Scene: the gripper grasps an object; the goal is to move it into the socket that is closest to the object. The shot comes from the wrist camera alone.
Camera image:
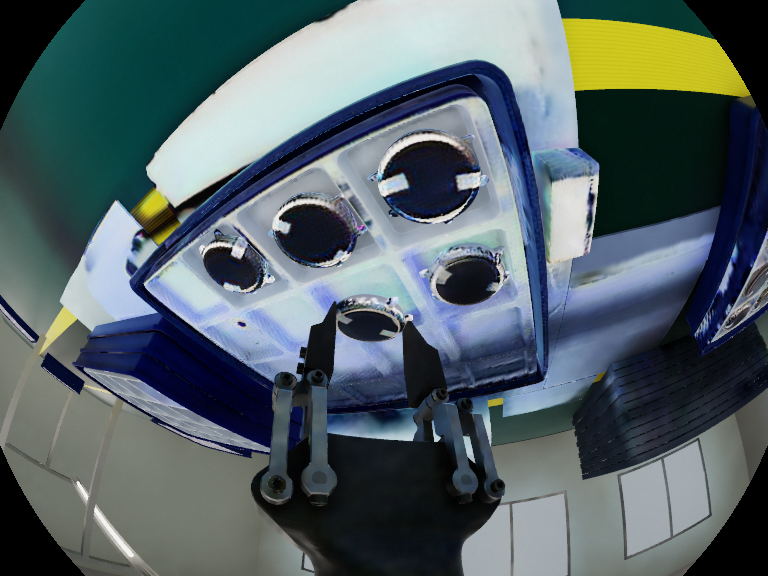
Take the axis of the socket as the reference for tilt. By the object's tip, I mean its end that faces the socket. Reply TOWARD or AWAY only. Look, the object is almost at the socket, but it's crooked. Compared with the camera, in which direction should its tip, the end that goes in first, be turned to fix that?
AWAY
